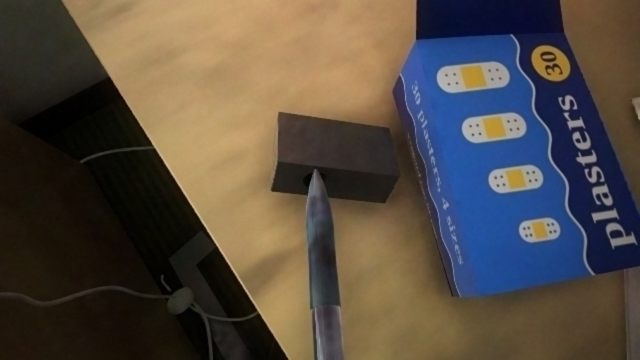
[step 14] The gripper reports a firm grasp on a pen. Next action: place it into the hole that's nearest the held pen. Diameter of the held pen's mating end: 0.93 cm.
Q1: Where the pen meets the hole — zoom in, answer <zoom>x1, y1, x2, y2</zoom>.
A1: <zoom>250, 150, 380, 280</zoom>
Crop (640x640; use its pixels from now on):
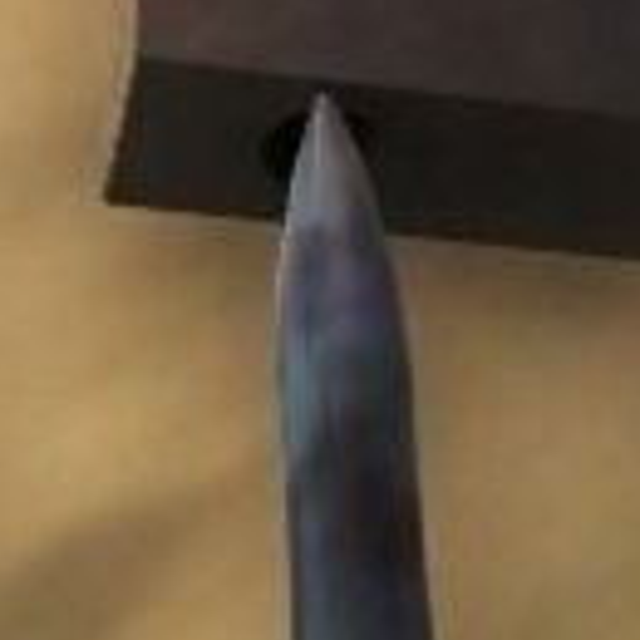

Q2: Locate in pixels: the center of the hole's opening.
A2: [323, 152]

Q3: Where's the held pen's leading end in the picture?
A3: [324, 98]

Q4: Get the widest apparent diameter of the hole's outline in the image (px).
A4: 126 px

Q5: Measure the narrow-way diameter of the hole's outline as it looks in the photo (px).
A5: 81 px

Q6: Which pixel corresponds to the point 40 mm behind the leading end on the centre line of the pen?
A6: [360, 617]

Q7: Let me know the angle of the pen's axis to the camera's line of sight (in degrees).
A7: 61.4°

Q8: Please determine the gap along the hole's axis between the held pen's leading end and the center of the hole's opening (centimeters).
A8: 0.08 cm

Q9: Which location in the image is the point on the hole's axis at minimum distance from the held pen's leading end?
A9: [323, 159]

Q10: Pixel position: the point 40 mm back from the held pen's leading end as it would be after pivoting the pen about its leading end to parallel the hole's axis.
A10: [353, 559]

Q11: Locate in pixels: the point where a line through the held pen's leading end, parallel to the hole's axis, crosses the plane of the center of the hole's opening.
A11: [323, 91]

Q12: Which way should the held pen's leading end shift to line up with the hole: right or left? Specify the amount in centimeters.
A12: left, 0.03 cm

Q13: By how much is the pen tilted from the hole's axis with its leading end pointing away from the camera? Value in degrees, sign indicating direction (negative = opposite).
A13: -14.4

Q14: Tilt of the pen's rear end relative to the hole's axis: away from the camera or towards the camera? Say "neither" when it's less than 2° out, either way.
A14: away

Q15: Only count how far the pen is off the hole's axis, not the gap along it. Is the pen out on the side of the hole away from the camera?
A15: No

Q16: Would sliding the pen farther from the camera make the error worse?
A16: No
